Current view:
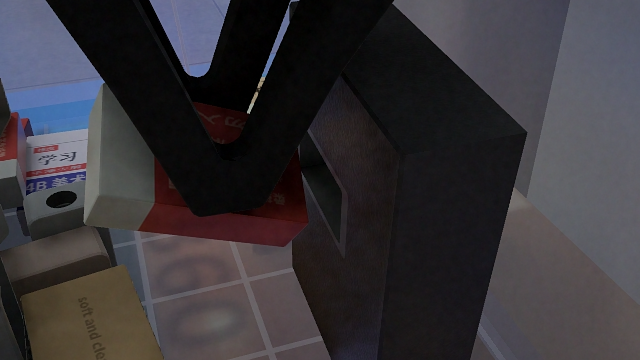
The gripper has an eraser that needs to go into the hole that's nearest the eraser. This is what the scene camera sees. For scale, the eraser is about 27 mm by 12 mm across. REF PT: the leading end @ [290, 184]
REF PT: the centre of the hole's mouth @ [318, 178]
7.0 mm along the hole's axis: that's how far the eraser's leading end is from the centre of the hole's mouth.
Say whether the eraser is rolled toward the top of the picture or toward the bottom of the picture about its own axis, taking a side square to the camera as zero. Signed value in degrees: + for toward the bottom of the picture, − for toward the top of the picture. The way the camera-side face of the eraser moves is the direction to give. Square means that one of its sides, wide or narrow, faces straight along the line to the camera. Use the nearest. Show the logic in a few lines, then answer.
Across its leading end, its midline runs from [283, 136] to [297, 236]
Square to the camera, that would run from [299, 126] to [280, 242]
So it's rolled about 35° toward the top of the picture
Answer: -35

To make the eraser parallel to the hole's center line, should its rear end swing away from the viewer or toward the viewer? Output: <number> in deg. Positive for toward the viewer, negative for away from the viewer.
-15

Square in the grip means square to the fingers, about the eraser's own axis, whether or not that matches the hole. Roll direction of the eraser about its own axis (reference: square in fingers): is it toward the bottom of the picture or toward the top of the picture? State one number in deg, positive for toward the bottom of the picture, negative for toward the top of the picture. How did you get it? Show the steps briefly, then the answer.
Across its leading end, its midline runs from [283, 136] to [297, 236]
Square in the fingers, that would run from [274, 153] to [308, 219]
So it's rolled about 25° toward the bottom of the picture
Answer: 25

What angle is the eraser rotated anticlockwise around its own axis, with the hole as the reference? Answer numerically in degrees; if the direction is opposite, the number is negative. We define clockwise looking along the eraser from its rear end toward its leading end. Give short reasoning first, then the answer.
Across its leading end, its midline runs from [283, 136] to [297, 236]
Matched to the hole, that would run from [274, 151] to [308, 221]
So it's rolled about 23° clockwise
Answer: -23

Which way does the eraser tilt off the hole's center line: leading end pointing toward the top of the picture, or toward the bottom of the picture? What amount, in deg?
down, 18 deg

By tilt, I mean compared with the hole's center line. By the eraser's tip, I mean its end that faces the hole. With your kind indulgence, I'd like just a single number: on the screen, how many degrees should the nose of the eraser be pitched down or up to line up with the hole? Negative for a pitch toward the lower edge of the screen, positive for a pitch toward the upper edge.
+18°
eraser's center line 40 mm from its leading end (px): [113, 155]
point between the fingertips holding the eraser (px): [215, 174]
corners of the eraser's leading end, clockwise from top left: [295, 122], [310, 224], [285, 248], [272, 149]
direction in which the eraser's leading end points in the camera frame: [0.86, 0.15, 0.48]
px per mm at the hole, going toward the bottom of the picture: 4.3
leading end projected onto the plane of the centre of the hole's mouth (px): [319, 178]
